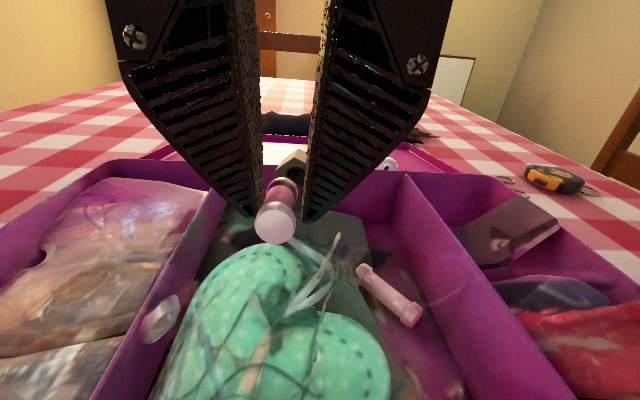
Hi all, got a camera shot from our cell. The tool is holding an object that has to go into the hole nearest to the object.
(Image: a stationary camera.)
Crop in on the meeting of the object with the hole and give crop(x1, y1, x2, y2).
crop(230, 140, 330, 240)
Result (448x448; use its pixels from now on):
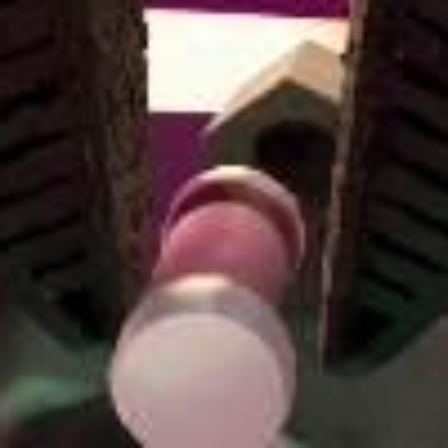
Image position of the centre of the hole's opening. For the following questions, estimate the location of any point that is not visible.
[296, 179]
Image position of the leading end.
[236, 229]
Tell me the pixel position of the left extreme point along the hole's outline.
[235, 179]
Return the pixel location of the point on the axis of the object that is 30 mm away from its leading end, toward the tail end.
[188, 347]
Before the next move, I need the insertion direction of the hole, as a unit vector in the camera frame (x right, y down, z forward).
[-0.01, -0.29, 0.96]
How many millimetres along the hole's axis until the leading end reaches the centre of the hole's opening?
Unclear when looking along the axis: probably 21 to 37 mm. A look from the side would settle it.
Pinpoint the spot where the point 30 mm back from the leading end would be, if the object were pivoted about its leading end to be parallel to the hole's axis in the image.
[186, 339]
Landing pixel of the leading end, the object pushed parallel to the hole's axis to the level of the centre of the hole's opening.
[268, 159]
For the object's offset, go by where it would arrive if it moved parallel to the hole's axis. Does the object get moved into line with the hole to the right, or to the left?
right
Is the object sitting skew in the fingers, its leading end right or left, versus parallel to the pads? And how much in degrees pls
Right, 2.6 degrees
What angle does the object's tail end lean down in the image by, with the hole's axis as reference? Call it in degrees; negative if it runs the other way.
1.1
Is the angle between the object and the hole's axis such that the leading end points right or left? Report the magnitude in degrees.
Left, 0.1 degrees
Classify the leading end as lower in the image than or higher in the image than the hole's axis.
Higher
